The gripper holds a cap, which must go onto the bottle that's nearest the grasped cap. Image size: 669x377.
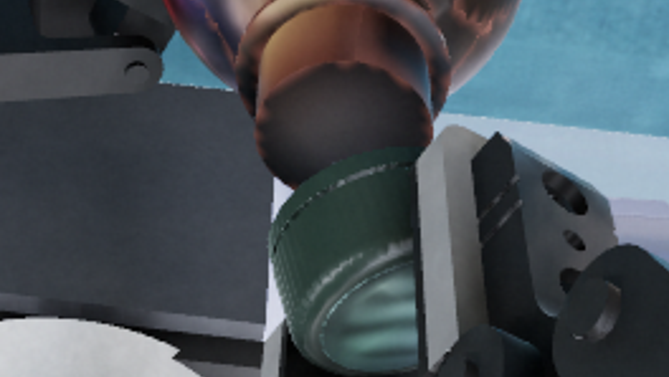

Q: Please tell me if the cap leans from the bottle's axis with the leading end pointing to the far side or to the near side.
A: Near side

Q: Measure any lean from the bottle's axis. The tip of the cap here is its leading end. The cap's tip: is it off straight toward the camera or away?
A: Toward, by 9.9°.

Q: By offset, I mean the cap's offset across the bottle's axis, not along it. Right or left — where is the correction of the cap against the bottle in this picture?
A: Left

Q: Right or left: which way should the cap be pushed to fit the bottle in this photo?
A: It should be pushed to the left.

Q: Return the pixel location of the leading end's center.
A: x=374, y=221

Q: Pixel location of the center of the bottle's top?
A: x=344, y=136

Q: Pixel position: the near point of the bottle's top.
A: x=342, y=59

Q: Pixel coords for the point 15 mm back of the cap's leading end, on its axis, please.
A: x=409, y=312

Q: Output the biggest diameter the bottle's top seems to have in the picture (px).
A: 180 px

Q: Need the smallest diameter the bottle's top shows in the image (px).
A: 143 px

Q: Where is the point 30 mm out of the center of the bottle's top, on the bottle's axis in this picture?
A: x=345, y=284

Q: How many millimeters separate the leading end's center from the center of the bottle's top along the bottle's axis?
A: 19 mm

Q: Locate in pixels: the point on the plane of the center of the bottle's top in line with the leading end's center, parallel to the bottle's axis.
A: x=371, y=132

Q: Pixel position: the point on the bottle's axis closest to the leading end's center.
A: x=345, y=225

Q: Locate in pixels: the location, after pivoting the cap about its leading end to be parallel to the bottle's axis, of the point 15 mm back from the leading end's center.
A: x=376, y=303
